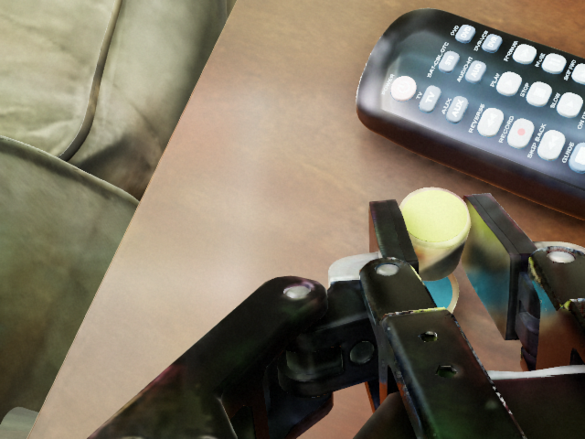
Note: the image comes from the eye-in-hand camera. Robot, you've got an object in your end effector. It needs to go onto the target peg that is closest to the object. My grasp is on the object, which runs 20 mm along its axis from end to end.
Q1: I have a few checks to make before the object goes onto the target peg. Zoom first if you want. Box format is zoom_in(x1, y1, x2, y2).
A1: zoom_in(330, 170, 510, 350)
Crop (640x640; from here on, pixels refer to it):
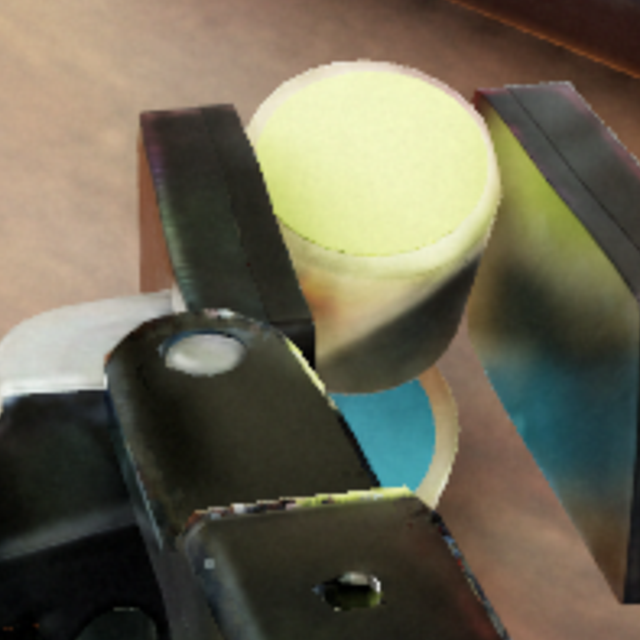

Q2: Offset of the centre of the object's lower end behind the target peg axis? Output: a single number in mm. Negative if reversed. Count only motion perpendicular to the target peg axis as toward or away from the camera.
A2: 6.4

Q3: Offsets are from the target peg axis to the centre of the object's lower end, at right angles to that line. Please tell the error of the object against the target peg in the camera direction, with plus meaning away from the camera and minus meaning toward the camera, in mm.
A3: +6.4 mm

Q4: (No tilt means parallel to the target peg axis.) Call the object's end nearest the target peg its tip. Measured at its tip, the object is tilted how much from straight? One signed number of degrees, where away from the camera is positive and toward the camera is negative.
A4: -9.0°

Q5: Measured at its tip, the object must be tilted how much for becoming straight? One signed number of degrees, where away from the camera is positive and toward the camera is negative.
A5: +9.0°

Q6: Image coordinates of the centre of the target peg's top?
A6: (345, 417)

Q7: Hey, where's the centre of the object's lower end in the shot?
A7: (341, 294)

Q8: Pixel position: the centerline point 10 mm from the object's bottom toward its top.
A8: (356, 227)

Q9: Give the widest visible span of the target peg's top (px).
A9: 229

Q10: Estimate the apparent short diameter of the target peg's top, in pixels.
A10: 209

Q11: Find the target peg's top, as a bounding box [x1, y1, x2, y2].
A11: [232, 313, 459, 527]

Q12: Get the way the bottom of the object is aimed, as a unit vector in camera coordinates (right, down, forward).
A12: [0.06, 0.54, 0.84]

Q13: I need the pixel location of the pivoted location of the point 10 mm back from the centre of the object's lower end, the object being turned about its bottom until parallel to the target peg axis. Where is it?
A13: (351, 245)

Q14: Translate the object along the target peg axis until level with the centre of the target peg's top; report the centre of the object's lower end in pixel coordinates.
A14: (331, 337)

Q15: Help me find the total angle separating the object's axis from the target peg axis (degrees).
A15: 9.0
